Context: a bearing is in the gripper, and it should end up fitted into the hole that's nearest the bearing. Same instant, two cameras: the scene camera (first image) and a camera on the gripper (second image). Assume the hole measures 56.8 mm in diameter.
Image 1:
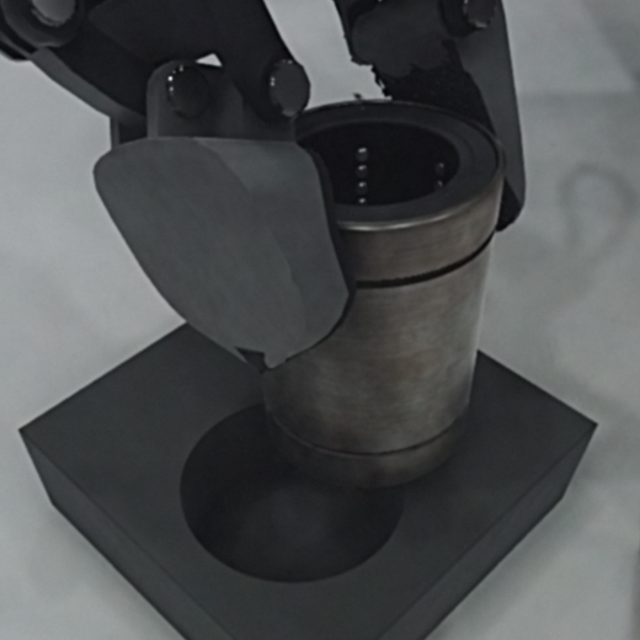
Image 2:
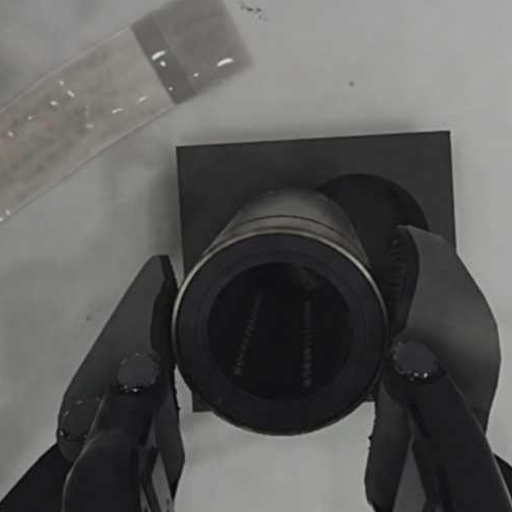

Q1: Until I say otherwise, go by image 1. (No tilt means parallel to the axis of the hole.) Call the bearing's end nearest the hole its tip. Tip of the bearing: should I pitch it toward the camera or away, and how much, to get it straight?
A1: Away, 5°
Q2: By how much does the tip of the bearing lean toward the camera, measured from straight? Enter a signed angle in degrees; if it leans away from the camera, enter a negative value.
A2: 5°
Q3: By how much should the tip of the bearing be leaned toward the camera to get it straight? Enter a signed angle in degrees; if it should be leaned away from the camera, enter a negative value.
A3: -5°
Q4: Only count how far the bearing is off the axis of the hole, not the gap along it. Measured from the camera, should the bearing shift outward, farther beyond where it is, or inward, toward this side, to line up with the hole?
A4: Inward
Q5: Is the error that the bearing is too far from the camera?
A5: Yes
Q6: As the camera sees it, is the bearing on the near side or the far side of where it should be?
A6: the far side
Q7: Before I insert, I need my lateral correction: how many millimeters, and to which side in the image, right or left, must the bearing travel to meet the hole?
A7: 17.6 mm, left
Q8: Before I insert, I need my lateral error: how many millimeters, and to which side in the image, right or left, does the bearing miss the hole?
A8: 17.6 mm, right
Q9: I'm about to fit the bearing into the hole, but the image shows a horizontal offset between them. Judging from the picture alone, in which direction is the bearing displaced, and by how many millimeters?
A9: Right, 17.6 mm.
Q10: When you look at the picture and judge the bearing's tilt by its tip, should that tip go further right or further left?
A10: The tip should go further left.
